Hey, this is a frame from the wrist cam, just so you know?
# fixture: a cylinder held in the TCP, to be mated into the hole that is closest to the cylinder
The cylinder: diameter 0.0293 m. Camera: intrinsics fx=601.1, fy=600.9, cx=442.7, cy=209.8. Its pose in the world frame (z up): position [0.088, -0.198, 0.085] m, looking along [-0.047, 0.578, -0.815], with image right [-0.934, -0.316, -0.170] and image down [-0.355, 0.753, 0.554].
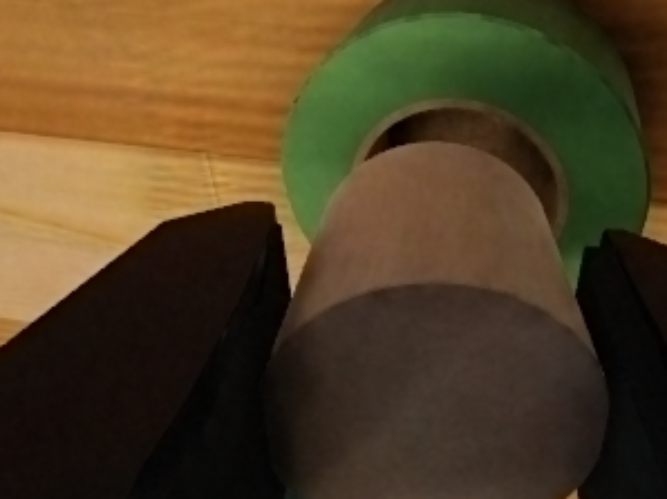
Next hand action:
Tilt the cylinder's tail end 8° to the left and 10° further from the camera, pivoting on its leading end. Shift the cylinder 1 mm to the right and 4 mm further from the camera. Then guide it straight in.

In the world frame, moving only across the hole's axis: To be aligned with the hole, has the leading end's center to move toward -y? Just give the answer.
no

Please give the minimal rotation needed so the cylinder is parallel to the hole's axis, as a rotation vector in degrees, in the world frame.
[-11, 7, 0]

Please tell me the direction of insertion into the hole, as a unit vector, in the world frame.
[0.00, 0.00, -1.00]

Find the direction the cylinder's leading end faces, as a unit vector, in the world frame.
[0.12, 0.19, -0.97]

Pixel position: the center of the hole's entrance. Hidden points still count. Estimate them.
(456, 200)

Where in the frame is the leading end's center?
(434, 249)

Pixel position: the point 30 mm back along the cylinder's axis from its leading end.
(433, 429)

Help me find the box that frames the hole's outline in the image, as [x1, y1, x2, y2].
[360, 108, 558, 277]

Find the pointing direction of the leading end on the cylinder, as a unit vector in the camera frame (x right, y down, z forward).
[-0.01, -0.44, 0.90]

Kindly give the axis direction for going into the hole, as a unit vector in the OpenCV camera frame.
[0.17, -0.55, 0.81]

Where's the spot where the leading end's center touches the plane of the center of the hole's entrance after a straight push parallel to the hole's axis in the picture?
(455, 177)

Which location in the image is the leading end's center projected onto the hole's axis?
(436, 274)

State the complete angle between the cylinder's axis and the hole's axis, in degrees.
13°

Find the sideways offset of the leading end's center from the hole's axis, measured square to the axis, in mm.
4 mm
